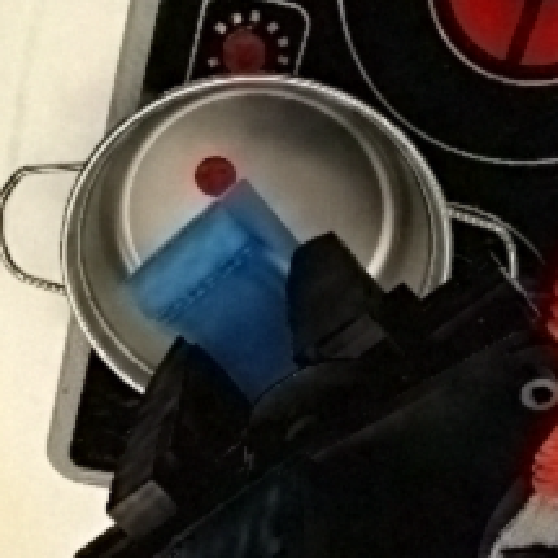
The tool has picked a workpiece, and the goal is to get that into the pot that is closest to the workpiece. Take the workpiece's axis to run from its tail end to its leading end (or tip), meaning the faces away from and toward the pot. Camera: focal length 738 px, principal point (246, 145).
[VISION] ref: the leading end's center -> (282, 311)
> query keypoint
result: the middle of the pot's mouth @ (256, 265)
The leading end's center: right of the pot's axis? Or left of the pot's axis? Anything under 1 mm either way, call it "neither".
Right
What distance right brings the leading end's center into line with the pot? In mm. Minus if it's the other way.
-6.0
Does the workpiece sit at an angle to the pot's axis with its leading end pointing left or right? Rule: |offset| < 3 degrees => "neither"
Right
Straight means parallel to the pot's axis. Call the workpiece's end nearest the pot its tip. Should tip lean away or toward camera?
toward
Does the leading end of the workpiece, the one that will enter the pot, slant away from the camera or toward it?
away
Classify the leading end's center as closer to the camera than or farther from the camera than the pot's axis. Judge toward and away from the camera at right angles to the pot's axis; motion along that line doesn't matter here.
Farther
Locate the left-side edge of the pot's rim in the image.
(69, 270)
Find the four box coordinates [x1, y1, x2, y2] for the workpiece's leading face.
[155, 175, 413, 442]
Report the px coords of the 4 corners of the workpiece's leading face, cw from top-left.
(155, 249), (244, 175), (413, 375), (318, 442)
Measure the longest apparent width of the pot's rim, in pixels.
374 px
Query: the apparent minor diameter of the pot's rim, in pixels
336 px
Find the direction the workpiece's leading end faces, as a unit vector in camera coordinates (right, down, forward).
[0.16, -0.14, 0.98]
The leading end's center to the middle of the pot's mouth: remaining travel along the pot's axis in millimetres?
12.4 mm
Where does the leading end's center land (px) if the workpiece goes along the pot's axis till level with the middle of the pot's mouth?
(280, 285)
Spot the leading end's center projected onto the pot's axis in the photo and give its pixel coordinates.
(256, 289)
